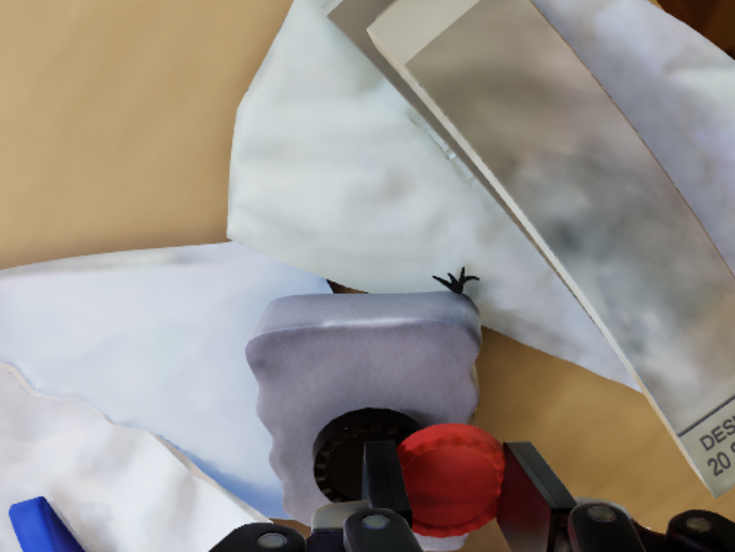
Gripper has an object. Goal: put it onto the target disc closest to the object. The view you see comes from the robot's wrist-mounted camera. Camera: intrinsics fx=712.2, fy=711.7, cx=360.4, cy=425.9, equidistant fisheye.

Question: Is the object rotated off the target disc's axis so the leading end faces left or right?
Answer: left
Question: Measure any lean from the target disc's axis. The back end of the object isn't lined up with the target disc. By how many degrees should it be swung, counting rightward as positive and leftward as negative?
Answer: -2°
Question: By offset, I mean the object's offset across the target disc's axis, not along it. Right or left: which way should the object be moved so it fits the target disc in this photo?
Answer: left
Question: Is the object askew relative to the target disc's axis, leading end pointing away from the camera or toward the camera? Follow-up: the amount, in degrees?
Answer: away, 5°
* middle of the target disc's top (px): (375, 472)
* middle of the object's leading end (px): (447, 474)
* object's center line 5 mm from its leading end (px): (450, 487)
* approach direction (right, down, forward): [-0.04, -0.62, 0.79]
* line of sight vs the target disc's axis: 42°
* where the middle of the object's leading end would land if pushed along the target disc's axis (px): (444, 461)
